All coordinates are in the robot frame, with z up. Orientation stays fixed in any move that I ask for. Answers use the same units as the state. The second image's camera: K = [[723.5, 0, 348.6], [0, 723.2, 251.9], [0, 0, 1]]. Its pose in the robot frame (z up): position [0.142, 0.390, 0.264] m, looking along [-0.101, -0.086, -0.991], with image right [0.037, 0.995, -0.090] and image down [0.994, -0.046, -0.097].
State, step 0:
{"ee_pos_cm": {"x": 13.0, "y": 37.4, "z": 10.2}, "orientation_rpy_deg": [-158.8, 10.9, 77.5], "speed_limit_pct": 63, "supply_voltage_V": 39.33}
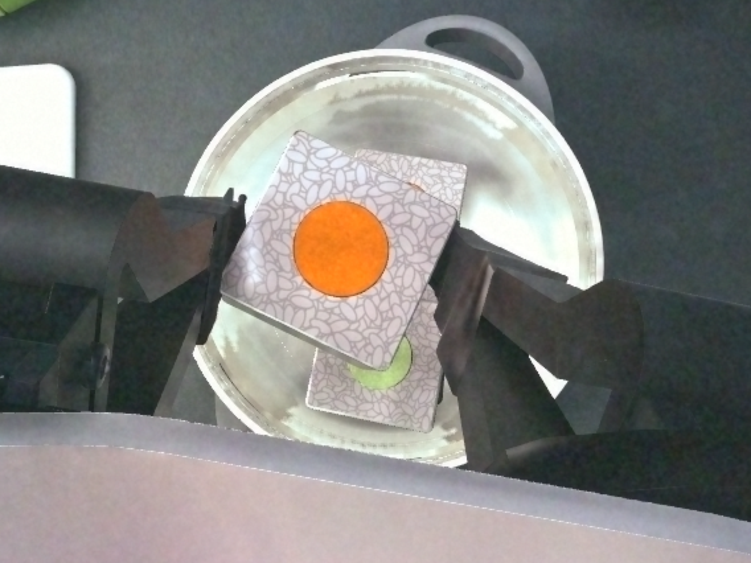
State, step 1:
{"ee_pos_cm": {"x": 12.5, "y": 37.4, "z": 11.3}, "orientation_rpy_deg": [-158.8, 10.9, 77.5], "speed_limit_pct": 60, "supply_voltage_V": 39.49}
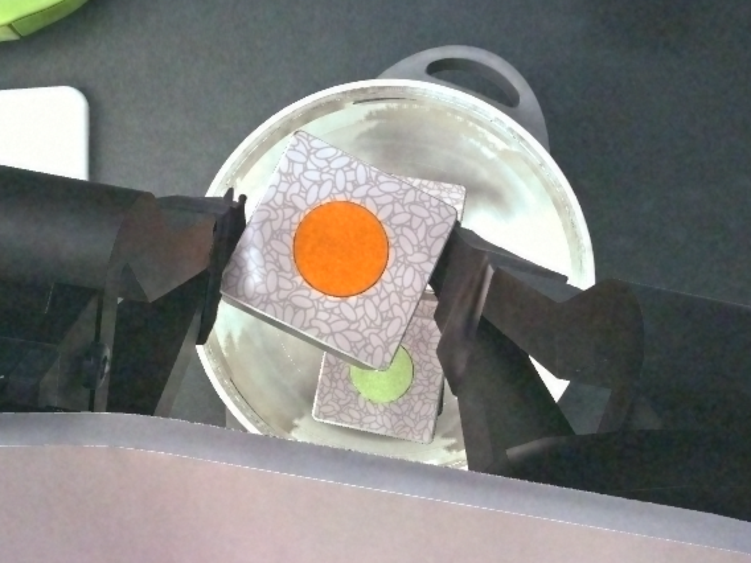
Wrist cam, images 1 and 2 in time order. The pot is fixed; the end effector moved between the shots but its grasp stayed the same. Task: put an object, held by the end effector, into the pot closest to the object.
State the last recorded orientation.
[-158.8, 10.9, 77.5]
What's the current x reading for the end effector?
12.5 cm
